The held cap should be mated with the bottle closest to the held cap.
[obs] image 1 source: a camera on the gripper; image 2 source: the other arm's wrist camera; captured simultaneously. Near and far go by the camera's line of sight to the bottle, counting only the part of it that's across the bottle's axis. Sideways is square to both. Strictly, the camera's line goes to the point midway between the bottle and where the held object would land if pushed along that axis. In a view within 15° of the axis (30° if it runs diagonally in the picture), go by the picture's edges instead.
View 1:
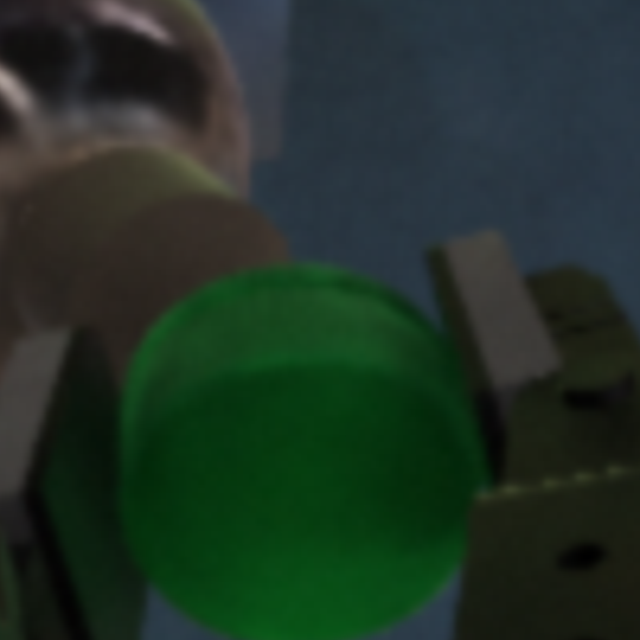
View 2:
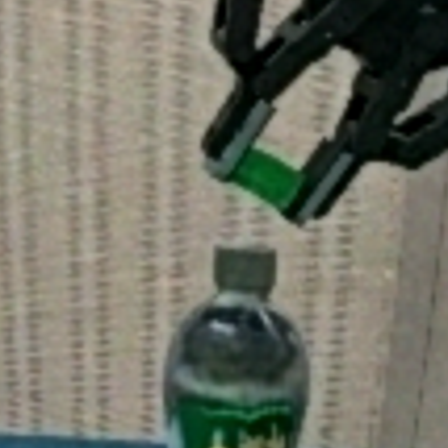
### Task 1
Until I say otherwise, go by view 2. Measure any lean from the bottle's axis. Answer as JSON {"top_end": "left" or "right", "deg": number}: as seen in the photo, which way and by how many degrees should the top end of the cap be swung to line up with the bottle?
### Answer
{"top_end": "left", "deg": 26}
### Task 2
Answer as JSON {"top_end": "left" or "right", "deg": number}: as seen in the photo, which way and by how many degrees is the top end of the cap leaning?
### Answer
{"top_end": "right", "deg": 26}
